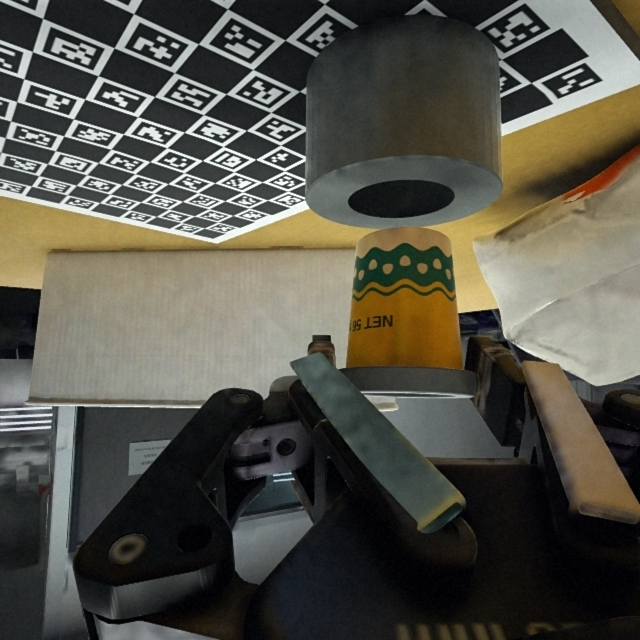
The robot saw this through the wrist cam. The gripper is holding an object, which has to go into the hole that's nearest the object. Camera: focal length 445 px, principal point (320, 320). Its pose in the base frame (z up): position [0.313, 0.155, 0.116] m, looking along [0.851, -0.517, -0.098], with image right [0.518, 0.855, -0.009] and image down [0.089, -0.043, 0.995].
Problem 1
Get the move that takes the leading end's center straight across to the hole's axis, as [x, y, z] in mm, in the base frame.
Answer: [-5.9, 1.4, 0.0]
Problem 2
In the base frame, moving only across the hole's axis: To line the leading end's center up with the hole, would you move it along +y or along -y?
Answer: +y
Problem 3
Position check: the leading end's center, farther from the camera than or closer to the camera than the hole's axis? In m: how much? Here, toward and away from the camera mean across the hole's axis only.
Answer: Farther, 0.006 m
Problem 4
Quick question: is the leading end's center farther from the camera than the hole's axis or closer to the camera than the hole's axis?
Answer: Farther
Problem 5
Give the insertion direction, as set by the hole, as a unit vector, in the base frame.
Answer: [0.00, 0.00, -1.00]
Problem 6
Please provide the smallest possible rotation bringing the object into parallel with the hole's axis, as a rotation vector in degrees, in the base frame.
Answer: [2, 6, 0]
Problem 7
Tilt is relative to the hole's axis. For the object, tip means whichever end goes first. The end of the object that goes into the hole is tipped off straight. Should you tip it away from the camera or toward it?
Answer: toward
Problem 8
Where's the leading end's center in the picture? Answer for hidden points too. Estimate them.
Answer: (402, 244)
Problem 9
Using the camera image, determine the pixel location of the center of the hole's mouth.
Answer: (400, 201)
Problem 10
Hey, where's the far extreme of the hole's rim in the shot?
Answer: (400, 217)
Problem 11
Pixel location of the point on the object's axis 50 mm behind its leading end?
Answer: (403, 376)
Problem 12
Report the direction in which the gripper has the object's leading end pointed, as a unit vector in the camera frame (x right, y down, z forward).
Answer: [0.03, -0.98, 0.20]
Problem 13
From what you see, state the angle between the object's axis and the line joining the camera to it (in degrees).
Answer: 69°
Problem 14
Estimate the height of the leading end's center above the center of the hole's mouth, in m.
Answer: 0.015 m
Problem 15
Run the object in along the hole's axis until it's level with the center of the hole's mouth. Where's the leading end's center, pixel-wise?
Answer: (402, 206)
